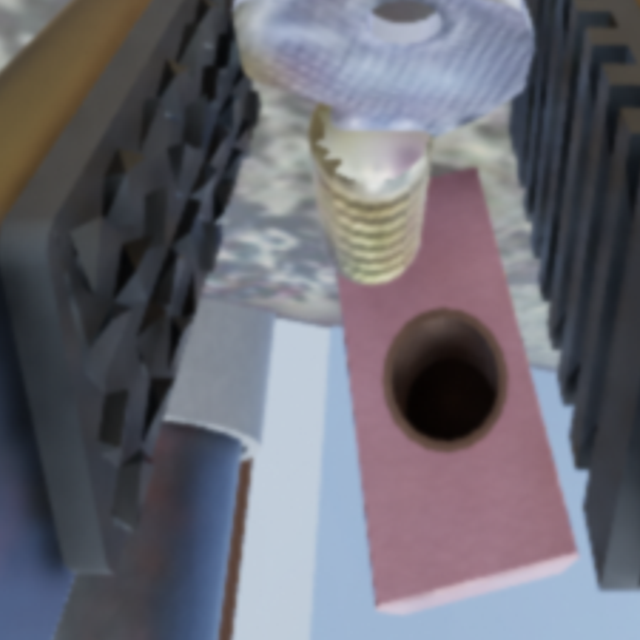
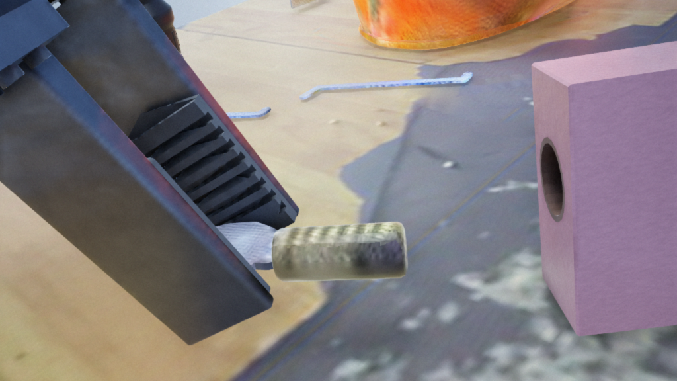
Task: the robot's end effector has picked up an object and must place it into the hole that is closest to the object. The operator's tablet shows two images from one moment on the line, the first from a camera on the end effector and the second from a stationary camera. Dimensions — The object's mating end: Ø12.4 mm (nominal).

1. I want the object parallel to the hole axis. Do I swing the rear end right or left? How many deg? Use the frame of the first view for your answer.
left, 7°
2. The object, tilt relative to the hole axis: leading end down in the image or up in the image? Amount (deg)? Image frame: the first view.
up, 1°
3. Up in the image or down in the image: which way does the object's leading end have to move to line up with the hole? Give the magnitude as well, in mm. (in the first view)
down, 8.2 mm
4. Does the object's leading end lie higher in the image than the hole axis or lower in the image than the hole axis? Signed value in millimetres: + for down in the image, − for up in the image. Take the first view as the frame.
-8.2
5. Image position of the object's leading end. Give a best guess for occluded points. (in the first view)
[370, 235]
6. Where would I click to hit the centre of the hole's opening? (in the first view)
[444, 376]
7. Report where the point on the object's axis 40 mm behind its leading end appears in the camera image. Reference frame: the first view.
[371, 63]
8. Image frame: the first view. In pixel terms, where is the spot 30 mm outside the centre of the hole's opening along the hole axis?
[433, 315]
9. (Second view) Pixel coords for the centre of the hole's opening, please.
[551, 179]
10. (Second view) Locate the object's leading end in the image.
[406, 249]
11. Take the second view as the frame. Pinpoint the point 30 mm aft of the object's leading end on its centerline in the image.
[274, 255]
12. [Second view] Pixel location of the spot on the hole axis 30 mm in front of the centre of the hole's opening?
[415, 198]
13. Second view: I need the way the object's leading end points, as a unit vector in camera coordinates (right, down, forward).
[0.98, -0.06, -0.18]
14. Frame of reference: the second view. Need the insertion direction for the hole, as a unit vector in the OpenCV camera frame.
[0.99, -0.14, -0.08]
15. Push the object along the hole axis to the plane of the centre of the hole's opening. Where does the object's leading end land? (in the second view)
[560, 229]
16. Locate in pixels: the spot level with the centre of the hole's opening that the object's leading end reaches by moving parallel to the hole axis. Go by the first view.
[396, 317]
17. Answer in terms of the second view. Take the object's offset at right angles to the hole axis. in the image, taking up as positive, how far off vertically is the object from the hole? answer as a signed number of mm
-11.0 mm
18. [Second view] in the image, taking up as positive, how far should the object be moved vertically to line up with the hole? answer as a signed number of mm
+11.0 mm
